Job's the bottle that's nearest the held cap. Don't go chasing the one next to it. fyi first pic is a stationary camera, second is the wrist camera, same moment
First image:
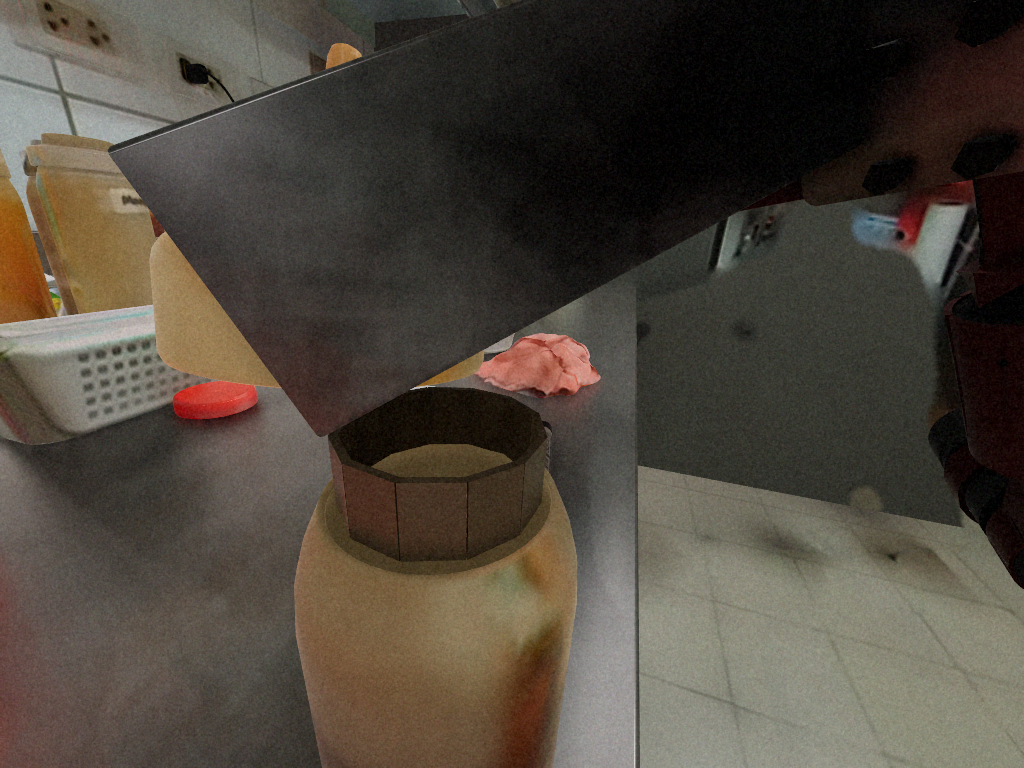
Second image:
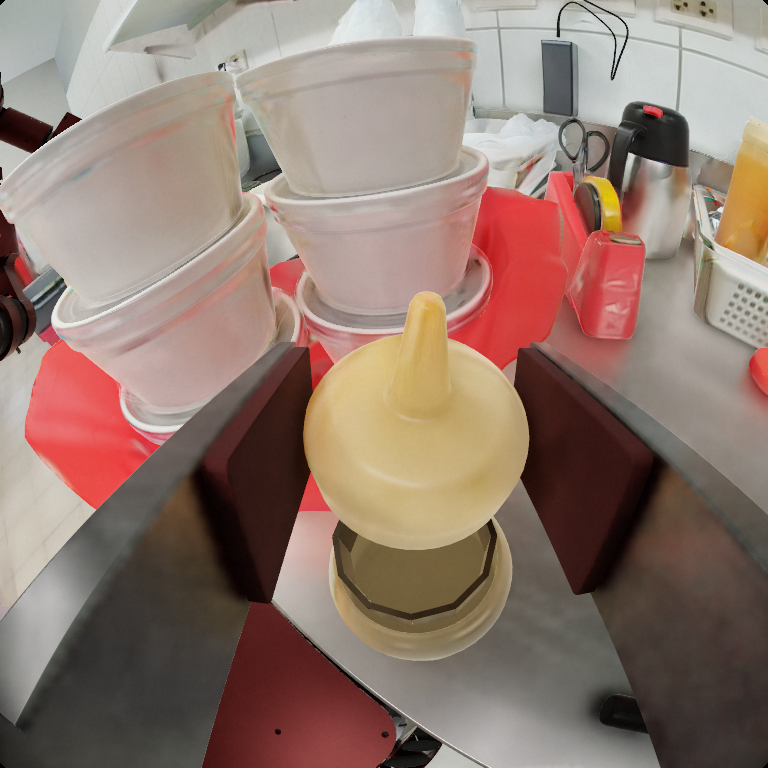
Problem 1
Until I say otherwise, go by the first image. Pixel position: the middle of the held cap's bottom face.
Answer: [344, 358]

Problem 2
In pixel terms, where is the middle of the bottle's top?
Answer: [442, 423]

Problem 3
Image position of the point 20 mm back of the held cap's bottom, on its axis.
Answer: [345, 219]

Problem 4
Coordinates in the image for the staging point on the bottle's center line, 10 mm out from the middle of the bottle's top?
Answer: [442, 368]

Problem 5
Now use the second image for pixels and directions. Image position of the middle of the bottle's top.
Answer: [413, 538]

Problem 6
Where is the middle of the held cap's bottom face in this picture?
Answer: [414, 452]

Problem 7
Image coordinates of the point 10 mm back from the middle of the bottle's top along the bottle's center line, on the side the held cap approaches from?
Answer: [409, 521]

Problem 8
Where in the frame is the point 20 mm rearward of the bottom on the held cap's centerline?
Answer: [419, 397]

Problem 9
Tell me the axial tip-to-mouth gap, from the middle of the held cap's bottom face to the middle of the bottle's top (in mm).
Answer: 12.3

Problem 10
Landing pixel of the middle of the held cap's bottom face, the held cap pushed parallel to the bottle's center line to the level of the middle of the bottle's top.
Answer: [418, 479]

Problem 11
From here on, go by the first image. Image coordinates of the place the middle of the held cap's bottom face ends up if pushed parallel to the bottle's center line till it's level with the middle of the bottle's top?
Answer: [351, 430]

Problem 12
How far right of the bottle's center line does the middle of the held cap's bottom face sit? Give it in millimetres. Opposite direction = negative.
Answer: -14.9

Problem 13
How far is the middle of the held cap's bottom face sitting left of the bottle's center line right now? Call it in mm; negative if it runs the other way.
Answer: +14.9

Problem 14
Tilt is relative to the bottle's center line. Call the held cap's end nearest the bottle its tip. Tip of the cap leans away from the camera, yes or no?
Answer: No

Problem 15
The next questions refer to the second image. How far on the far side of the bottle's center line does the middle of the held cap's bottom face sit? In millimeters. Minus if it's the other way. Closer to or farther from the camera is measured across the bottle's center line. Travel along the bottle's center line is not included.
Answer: +14.5

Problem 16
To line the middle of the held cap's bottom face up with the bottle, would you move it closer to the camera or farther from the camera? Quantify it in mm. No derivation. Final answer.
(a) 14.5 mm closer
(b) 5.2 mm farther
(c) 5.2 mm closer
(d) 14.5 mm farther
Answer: a
